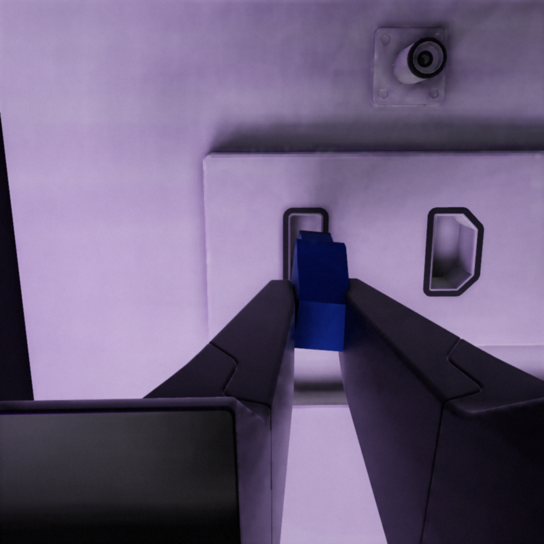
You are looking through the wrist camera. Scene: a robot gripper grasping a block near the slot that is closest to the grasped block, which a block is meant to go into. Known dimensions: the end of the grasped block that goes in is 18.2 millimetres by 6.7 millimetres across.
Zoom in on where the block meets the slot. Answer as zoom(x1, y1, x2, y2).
zoom(190, 190, 400, 400)
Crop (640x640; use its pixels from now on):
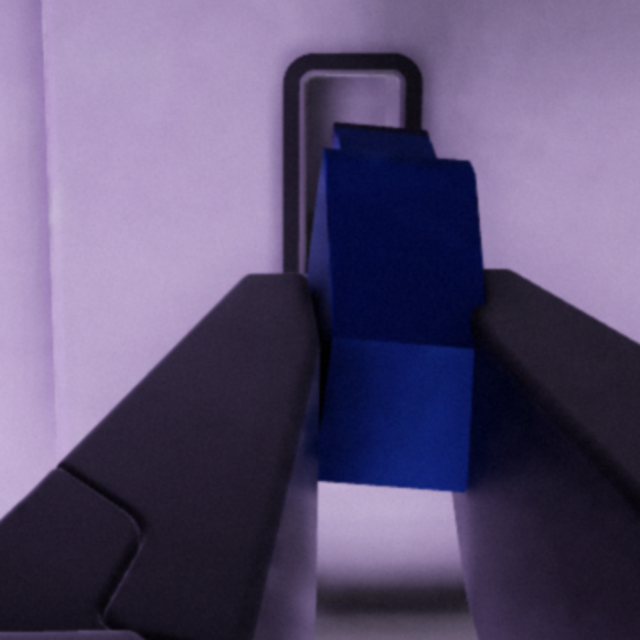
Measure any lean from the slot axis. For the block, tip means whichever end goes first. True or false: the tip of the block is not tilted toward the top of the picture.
False
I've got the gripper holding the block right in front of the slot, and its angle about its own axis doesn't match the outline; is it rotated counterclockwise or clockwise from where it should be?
It's rotated 6° clockwise from where it should be.
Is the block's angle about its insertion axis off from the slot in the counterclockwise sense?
No.
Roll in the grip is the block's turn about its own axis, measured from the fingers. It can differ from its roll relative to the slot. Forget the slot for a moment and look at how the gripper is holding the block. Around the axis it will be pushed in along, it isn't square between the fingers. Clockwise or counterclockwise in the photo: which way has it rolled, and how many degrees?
clockwise, 6 degrees
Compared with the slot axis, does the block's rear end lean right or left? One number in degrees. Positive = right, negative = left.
0
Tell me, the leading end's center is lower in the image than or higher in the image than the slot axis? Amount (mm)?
0 mm
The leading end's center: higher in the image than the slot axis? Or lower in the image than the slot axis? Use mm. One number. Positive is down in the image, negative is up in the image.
0
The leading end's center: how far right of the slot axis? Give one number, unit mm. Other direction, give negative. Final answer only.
0
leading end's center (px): (364, 244)
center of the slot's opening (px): (351, 195)
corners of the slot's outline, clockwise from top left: (305, 76), (400, 75), (396, 310), (304, 311)
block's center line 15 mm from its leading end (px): (383, 336)
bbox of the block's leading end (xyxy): [303, 121, 427, 359]
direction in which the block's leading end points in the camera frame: [-0.02, -0.40, 0.92]
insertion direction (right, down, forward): [-0.02, -0.24, 0.97]
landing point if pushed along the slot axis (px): (348, 200)
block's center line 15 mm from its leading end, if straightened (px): (383, 299)
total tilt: 10°
